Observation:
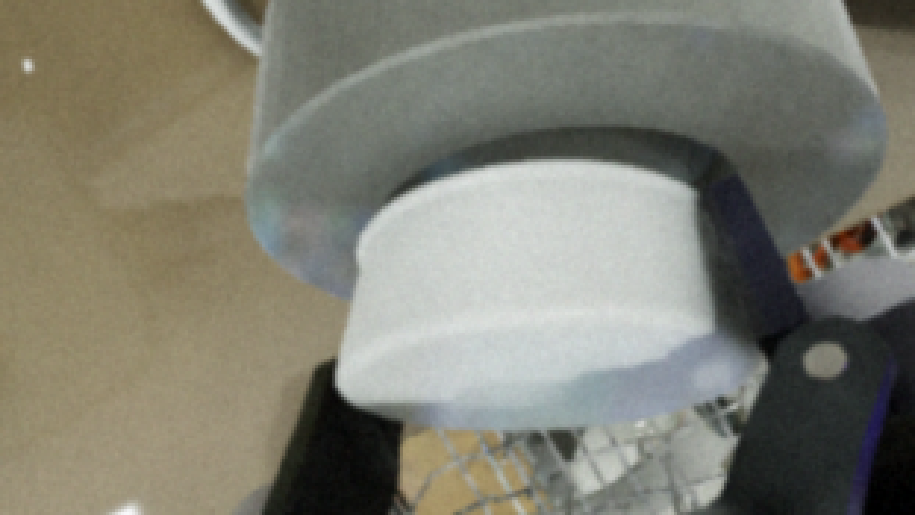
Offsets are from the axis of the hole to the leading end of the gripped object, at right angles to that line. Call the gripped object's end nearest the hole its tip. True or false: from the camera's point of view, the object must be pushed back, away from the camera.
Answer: True

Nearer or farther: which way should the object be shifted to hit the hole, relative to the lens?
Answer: Farther

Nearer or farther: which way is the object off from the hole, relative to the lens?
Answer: Nearer

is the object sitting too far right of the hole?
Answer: no

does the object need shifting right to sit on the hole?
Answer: yes

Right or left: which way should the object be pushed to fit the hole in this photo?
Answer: It should be pushed to the right.
